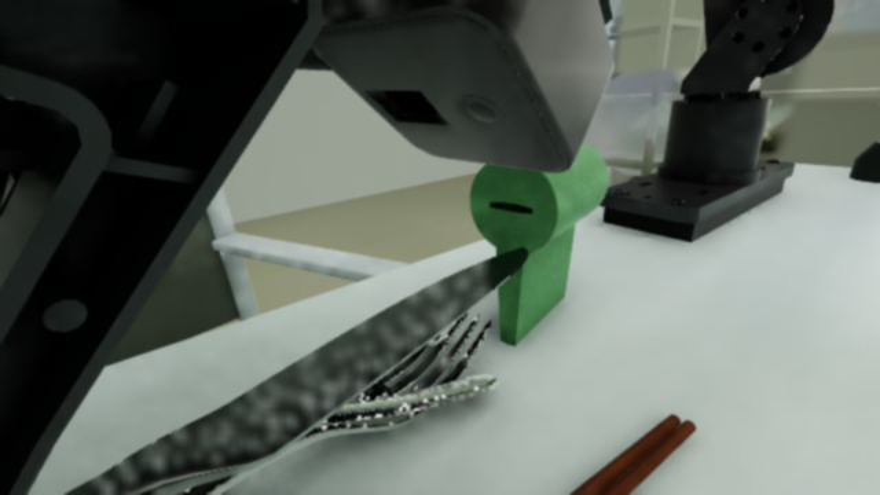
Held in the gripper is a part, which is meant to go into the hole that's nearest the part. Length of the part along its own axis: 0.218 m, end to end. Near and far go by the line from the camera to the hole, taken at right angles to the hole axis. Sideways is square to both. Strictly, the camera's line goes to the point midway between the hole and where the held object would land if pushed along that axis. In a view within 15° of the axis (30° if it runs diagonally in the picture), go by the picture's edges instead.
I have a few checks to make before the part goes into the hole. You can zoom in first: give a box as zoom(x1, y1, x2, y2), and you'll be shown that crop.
zoom(440, 130, 680, 370)
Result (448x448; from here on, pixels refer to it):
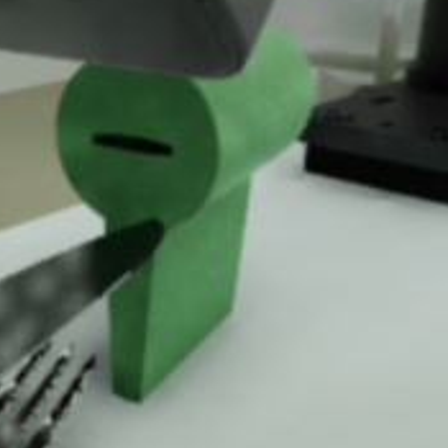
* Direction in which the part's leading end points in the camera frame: [0.65, -0.32, 0.69]
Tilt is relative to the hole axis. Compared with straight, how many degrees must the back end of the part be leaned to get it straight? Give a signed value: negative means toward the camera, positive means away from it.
-2°
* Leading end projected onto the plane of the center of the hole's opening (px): (185, 203)
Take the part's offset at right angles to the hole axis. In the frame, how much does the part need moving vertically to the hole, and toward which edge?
15 mm, toward the top edge
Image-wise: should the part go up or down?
Up
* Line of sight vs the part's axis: 36 degrees
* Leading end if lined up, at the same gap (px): (102, 157)
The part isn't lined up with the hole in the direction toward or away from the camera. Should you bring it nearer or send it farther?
Farther
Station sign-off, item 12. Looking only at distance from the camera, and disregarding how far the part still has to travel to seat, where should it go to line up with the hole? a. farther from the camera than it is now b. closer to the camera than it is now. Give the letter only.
a
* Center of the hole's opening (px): (130, 143)
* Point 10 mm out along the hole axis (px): (103, 156)
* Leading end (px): (159, 220)
